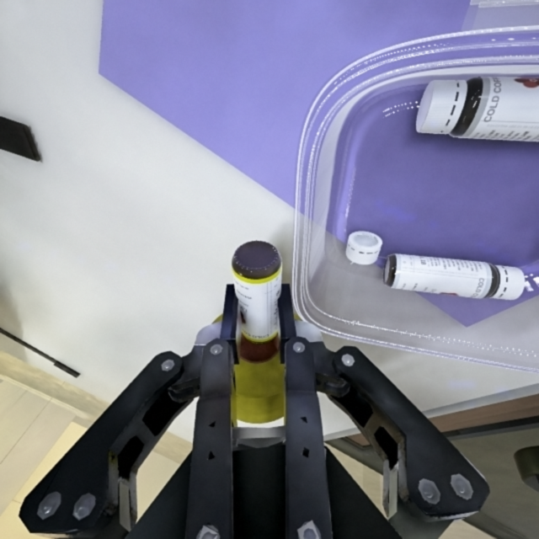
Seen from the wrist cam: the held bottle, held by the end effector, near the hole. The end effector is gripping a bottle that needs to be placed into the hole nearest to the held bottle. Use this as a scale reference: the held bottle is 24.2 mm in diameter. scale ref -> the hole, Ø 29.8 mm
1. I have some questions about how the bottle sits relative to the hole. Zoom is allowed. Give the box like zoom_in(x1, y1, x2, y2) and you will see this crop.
zoom_in(190, 220, 370, 400)
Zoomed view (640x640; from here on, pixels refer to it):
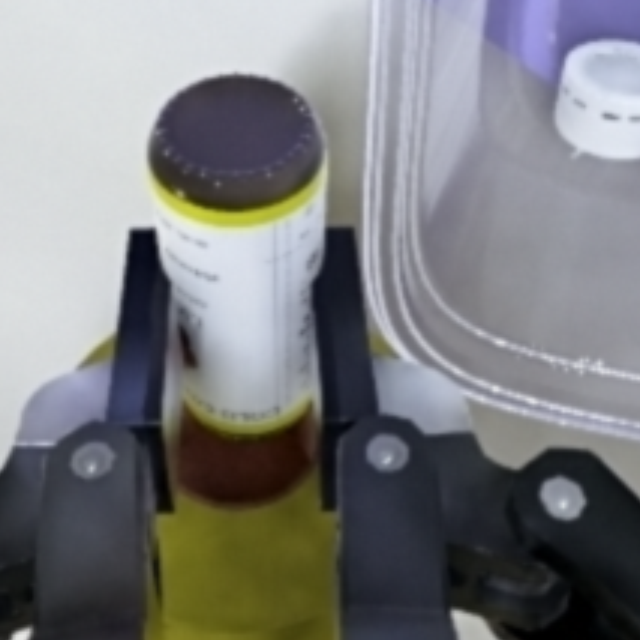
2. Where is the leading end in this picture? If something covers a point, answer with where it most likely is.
(250, 404)
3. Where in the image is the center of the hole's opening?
(239, 434)
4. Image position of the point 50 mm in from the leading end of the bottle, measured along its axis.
(240, 224)
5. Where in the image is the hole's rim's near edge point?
(242, 503)
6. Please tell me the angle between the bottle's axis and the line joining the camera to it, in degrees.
30.7°
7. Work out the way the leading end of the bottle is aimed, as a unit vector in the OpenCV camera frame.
[0.00, 0.69, 0.72]
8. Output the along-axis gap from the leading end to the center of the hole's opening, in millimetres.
12 mm
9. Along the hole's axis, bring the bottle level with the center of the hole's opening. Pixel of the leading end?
(252, 443)
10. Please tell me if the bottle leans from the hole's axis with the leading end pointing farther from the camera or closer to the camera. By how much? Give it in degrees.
Farther, 6.0°
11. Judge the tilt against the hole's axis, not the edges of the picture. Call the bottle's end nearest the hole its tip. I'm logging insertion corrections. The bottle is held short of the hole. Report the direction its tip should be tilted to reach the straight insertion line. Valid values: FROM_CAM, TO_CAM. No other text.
TO_CAM
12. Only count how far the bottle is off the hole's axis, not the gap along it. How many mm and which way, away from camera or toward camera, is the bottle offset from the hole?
2 mm toward the camera.
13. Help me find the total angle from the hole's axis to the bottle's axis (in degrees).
6.0°
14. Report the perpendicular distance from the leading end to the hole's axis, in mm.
3 mm
